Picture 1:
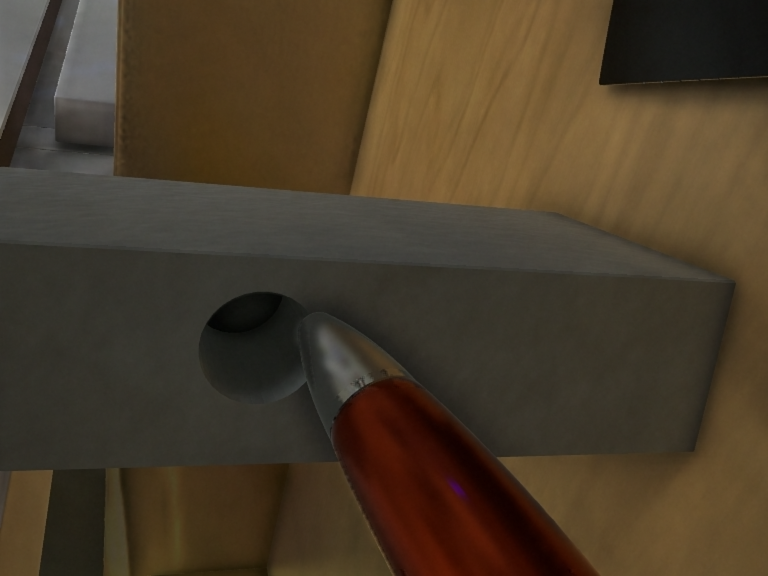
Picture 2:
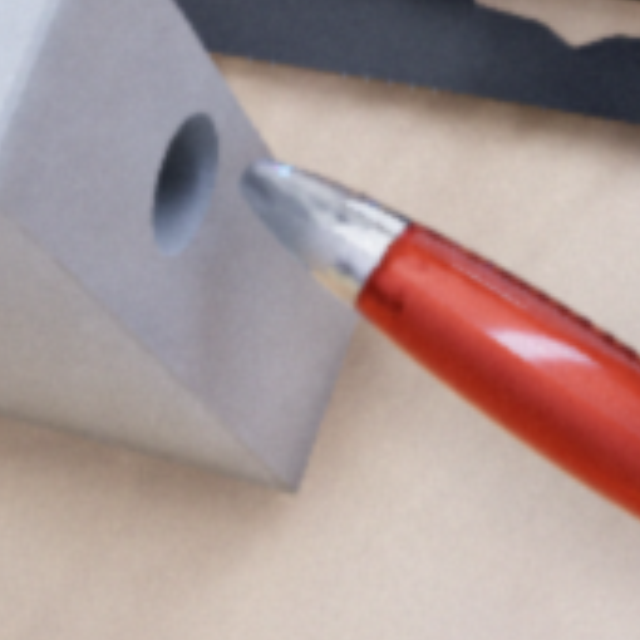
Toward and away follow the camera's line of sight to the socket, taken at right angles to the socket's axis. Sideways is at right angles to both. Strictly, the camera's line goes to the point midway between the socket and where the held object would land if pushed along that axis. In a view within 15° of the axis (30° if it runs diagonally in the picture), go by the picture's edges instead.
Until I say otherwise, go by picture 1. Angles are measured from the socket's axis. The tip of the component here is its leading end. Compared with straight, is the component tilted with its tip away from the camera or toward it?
It's tilted with its tip toward the camera.
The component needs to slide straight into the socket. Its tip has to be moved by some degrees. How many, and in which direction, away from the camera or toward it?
22.0 degrees, away from the camera.
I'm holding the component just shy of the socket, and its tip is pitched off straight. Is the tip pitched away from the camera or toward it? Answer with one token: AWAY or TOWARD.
TOWARD
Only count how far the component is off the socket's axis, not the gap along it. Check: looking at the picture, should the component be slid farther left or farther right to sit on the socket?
Farther left
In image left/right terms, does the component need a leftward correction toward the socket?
Yes
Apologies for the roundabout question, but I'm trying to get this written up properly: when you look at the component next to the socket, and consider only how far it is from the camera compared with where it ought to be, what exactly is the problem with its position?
It's too close to the camera
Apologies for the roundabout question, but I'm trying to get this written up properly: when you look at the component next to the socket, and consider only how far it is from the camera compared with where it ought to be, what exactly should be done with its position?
Move it farther from the camera
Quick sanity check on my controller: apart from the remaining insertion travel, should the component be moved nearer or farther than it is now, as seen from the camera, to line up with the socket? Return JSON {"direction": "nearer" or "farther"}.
{"direction": "farther"}
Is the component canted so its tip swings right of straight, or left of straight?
Left
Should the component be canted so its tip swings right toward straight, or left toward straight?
Right
